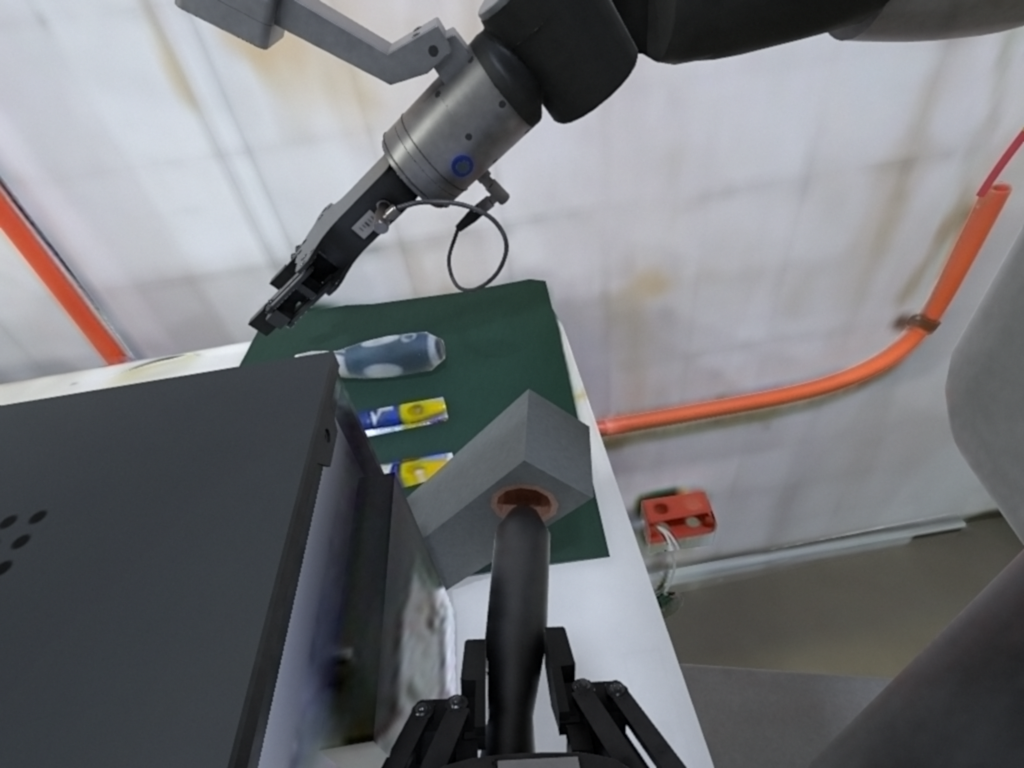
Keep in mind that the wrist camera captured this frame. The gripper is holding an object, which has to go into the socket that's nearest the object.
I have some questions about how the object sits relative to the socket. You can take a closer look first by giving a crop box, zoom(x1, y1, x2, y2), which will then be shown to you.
zoom(420, 410, 680, 670)
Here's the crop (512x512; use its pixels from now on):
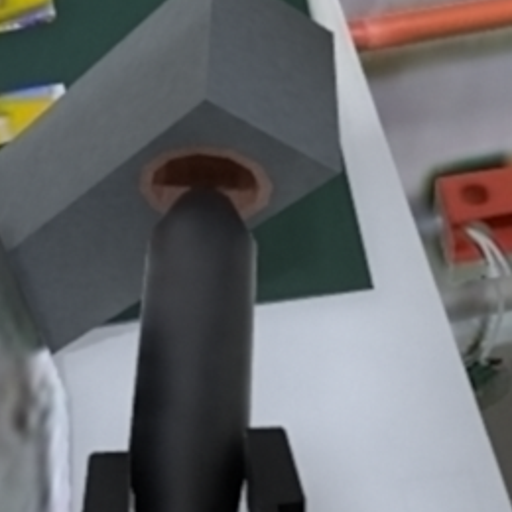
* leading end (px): [204, 206]
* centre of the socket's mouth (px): [205, 187]
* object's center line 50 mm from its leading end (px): [190, 431]
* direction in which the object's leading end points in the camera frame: [0.07, -0.66, 0.75]
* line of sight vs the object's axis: 56°
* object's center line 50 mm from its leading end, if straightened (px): [190, 432]
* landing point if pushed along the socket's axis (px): [204, 201]
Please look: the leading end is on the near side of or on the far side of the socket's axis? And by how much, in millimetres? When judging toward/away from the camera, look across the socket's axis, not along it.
far side, 5 mm
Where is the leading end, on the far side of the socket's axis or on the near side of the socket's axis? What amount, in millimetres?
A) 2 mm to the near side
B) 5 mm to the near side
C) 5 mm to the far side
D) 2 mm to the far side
C
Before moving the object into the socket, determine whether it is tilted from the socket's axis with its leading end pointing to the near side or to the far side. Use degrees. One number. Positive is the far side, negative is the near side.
0
